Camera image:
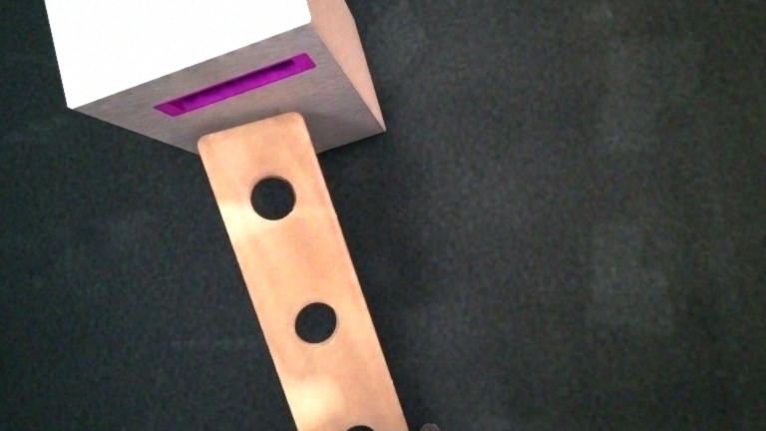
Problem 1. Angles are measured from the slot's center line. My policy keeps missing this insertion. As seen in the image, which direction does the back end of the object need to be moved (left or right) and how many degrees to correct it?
Left, 5 degrees
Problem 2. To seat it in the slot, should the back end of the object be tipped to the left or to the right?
left
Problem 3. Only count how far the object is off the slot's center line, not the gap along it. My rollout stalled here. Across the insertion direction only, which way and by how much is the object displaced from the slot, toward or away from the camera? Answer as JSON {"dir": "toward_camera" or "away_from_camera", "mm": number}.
{"dir": "away_from_camera", "mm": 20.1}
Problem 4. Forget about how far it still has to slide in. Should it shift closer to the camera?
Yes
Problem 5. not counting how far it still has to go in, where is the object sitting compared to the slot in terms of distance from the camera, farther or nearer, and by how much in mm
farther, 20.1 mm
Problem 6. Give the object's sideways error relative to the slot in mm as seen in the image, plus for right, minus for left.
+0.7 mm
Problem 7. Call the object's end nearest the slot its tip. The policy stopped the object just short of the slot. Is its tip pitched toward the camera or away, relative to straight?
Its tip is pitched toward the camera.
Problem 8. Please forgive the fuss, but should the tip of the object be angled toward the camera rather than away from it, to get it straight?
No
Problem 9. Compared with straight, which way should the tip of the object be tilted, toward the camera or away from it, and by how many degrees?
Away from the camera, 9°
